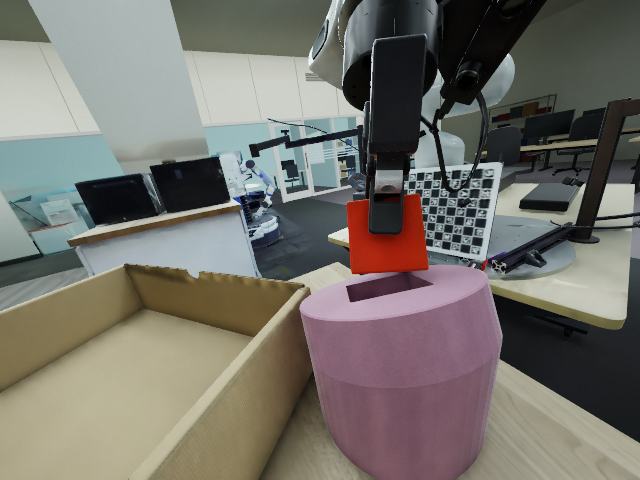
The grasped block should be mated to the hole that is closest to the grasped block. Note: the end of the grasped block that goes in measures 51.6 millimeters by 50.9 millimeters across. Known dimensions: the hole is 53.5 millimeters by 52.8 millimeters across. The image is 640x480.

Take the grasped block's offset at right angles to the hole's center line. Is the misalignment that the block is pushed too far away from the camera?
Yes
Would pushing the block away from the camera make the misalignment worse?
Yes
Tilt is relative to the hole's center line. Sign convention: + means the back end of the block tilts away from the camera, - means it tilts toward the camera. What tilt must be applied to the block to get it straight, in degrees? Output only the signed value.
-7
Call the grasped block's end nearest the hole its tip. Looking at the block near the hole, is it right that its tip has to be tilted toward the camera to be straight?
No
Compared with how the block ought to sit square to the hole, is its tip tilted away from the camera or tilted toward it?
Toward it
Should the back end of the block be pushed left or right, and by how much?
Left, 8°
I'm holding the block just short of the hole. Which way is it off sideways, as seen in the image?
Right.
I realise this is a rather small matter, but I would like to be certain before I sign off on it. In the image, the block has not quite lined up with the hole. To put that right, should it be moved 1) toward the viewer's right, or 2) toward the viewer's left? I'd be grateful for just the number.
2
